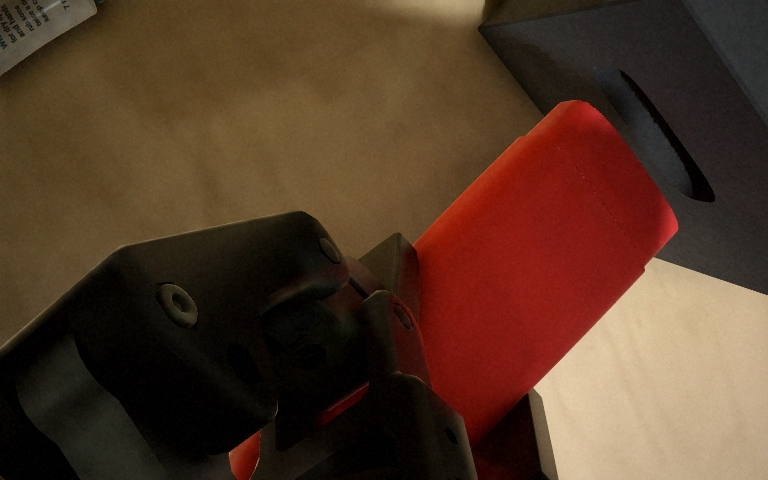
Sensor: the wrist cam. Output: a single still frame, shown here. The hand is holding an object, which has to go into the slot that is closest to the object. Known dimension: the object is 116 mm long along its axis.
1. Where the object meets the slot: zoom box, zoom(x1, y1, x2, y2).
zoom(328, 0, 768, 440)
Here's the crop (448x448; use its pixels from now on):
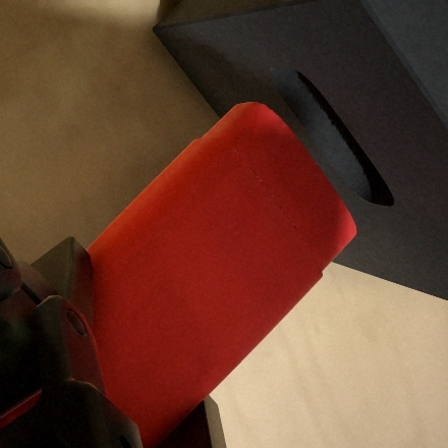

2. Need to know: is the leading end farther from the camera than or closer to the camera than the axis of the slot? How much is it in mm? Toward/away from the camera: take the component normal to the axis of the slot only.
6.4 mm closer

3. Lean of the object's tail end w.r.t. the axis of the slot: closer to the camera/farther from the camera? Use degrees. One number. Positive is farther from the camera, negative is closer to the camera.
-9

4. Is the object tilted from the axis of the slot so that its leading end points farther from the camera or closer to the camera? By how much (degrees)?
9° farther

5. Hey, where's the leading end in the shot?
(296, 169)

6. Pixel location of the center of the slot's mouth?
(331, 137)

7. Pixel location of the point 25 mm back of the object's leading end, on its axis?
(224, 243)

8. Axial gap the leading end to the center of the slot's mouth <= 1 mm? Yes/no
no

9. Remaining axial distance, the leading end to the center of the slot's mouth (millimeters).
13.6 mm

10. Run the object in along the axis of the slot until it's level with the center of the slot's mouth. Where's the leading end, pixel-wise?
(338, 130)

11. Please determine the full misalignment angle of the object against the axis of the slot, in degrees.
10
